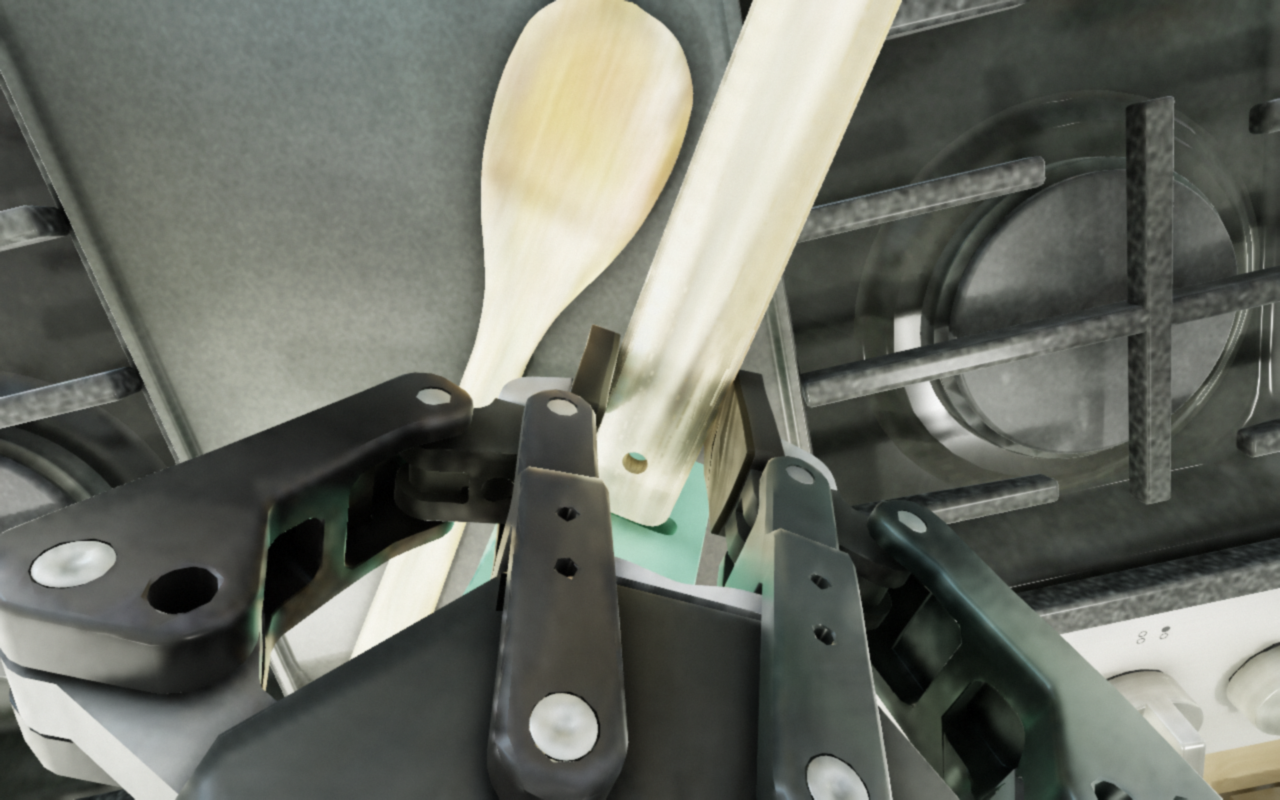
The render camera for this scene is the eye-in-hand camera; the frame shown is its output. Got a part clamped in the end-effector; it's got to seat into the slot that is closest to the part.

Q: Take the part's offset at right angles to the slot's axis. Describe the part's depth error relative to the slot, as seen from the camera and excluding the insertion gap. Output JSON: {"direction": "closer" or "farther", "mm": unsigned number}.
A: {"direction": "closer", "mm": 3}

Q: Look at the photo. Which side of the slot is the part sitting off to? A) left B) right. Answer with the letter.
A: A
